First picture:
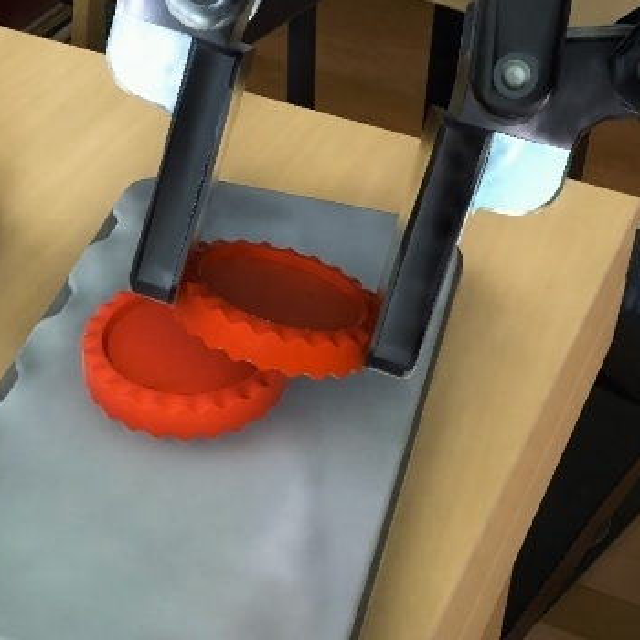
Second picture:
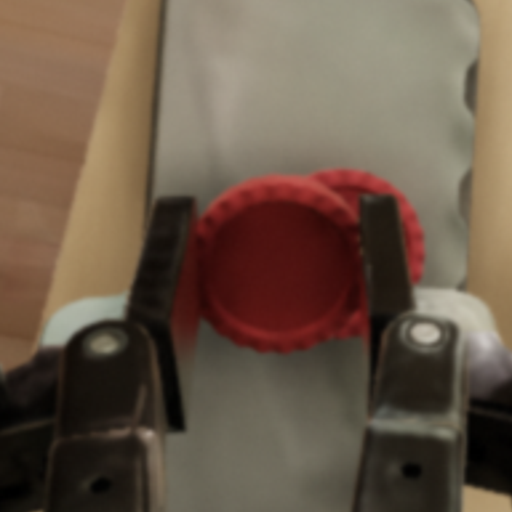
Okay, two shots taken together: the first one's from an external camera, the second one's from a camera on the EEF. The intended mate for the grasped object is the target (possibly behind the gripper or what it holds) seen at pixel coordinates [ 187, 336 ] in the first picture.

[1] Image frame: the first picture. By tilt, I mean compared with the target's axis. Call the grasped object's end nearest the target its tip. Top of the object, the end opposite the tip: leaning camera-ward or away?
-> Away
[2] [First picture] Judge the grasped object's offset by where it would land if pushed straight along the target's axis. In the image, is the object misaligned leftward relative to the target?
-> No
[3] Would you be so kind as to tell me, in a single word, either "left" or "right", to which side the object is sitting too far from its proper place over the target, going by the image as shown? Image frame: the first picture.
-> right
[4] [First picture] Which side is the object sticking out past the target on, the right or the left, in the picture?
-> right
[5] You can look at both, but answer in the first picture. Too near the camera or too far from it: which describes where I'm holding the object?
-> Too near the camera.
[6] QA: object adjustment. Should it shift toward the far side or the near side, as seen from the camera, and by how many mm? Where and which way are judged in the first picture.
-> Far side, 3.3 mm
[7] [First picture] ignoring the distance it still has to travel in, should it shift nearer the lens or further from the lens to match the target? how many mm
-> further from the lens, 3.3 mm
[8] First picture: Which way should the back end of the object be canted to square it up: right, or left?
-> It should be canted left.
